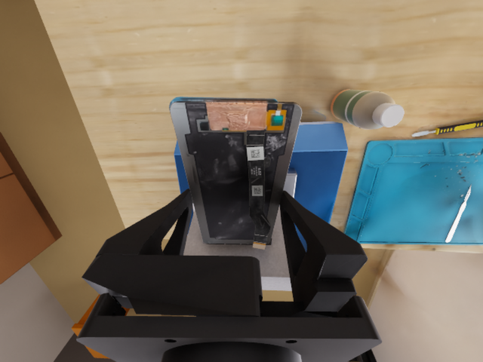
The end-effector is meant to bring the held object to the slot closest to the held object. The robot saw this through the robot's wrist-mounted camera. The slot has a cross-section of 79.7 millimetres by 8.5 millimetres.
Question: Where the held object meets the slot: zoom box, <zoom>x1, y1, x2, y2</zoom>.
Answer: <zoom>60, 40, 310, 290</zoom>
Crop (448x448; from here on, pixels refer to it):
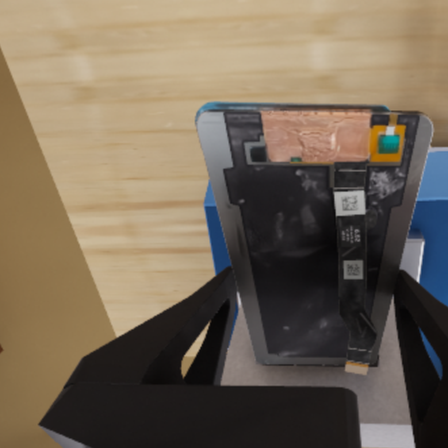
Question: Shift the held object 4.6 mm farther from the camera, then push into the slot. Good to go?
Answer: Not yet. Tilt the held object's rear end 4.2° left, pivoting on its leading end. Twist it 2.5° clockwise, as seen from its rear end. Then make that move, and push it straight in.
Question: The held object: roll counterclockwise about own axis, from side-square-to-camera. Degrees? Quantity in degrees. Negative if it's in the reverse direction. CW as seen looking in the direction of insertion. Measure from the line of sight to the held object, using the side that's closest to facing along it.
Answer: -1.2
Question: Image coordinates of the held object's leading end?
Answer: [315, 363]
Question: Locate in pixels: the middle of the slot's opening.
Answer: [316, 359]
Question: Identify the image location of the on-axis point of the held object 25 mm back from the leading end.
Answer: [315, 341]
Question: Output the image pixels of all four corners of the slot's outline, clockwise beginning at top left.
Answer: [256, 353], [379, 354], [380, 367], [254, 365]
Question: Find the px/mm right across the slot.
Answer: 1.6
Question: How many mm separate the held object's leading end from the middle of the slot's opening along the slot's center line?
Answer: 4.7 mm
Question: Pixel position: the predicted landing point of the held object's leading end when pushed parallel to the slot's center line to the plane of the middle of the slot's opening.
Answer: [316, 366]
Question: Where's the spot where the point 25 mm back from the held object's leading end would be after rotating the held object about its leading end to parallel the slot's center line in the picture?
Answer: [312, 341]
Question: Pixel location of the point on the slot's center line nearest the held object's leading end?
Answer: [316, 356]
